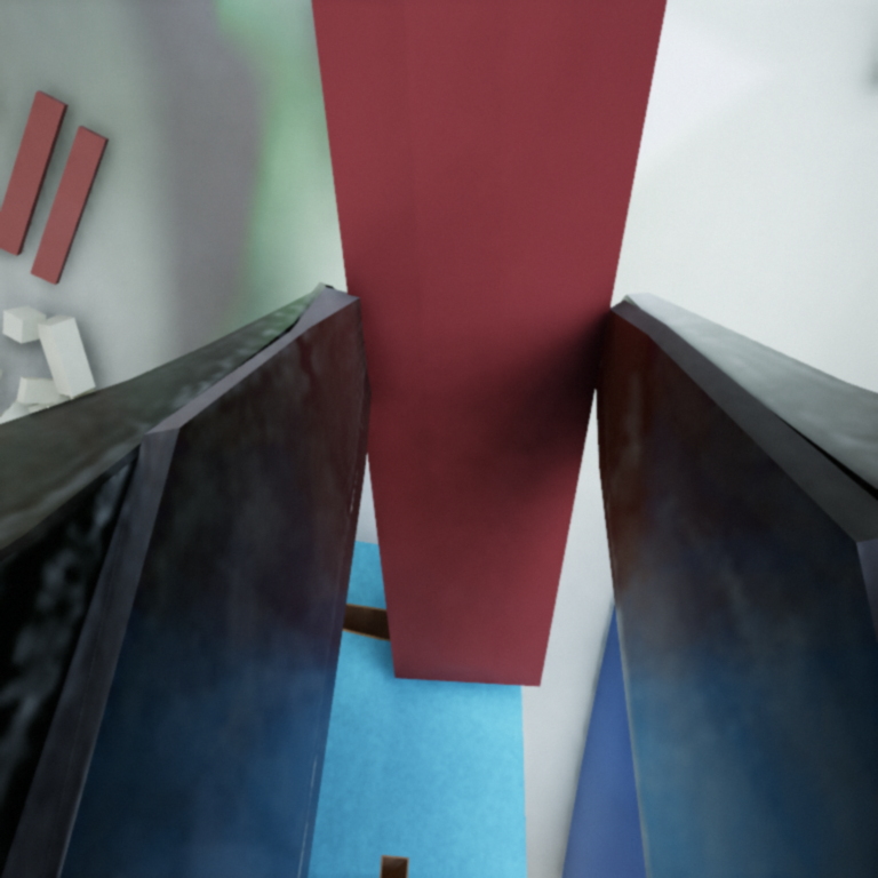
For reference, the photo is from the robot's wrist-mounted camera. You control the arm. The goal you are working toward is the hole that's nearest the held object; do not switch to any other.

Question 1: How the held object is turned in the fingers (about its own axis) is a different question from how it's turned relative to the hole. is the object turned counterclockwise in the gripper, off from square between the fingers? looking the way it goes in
no
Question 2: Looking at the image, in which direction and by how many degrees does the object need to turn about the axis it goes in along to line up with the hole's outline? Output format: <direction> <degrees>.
counterclockwise 2
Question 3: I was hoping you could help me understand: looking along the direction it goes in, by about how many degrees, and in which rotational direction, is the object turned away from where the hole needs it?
2° clockwise
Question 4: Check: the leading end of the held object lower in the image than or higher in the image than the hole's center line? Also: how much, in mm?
Lower, 10.5 mm
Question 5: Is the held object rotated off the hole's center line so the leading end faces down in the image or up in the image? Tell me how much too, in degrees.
Down, 6°
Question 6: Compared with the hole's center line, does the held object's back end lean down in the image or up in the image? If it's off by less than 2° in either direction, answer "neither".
Up
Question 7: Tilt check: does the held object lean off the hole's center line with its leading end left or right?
Right
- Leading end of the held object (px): (467, 673)
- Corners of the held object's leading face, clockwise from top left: (397, 659), (539, 667), (540, 687), (394, 679)
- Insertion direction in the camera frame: [-0.25, 0.60, 0.76]
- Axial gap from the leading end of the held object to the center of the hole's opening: 5.7 mm
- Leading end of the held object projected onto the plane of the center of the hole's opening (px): (459, 683)
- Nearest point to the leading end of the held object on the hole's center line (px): (417, 616)
